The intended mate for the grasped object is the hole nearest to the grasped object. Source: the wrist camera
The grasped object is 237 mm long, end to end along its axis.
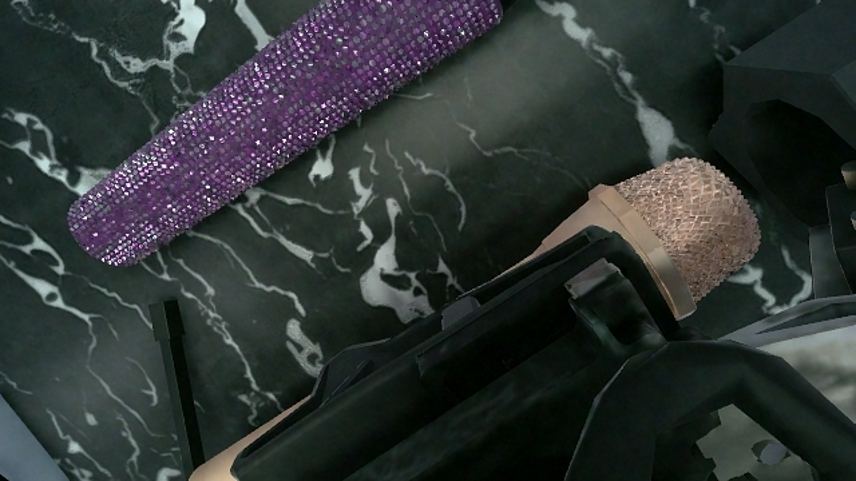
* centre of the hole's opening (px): (806, 174)
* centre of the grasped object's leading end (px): (728, 197)
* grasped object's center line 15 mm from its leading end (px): (685, 223)
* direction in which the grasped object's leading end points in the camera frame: [0.82, -0.54, -0.19]
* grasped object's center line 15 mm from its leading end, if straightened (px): (685, 222)
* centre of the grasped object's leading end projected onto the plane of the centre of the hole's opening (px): (780, 167)

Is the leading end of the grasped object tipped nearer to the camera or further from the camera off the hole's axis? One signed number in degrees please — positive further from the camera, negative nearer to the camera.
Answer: 0

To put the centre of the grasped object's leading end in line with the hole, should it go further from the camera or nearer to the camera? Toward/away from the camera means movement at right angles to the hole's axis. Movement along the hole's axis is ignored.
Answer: nearer
